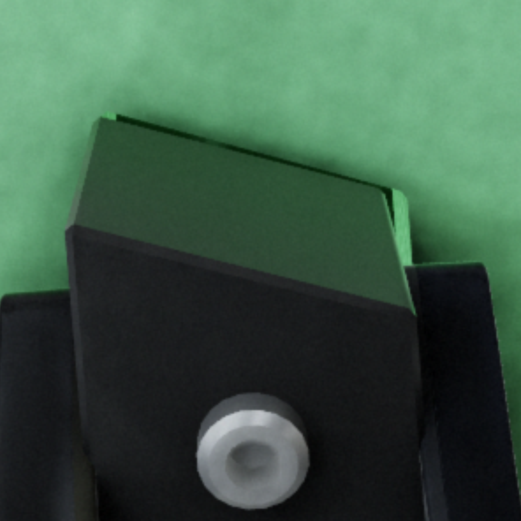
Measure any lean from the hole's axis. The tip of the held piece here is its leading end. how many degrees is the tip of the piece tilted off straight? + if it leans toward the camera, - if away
+7°

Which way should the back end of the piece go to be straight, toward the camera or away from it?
Toward the camera, by 7°.

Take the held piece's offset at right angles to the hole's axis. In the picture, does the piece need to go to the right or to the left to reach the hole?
It needs to go to the right.

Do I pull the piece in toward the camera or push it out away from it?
Push it out away from the camera, 2.6 mm.
